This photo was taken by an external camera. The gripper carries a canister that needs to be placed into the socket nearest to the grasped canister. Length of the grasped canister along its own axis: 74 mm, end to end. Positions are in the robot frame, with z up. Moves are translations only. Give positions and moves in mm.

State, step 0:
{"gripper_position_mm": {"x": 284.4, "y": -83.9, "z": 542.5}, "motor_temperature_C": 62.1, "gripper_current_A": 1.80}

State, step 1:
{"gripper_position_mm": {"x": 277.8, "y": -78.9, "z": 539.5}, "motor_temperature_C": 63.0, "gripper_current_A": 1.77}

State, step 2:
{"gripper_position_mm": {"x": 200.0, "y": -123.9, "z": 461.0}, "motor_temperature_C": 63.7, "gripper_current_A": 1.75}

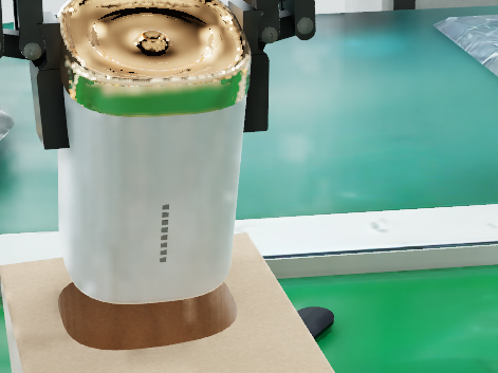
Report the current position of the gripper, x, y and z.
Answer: {"x": 200.0, "y": -123.9, "z": 461.0}
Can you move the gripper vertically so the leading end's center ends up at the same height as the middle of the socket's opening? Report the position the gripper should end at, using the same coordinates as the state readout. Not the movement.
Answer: {"x": 200.0, "y": -123.9, "z": 446.0}
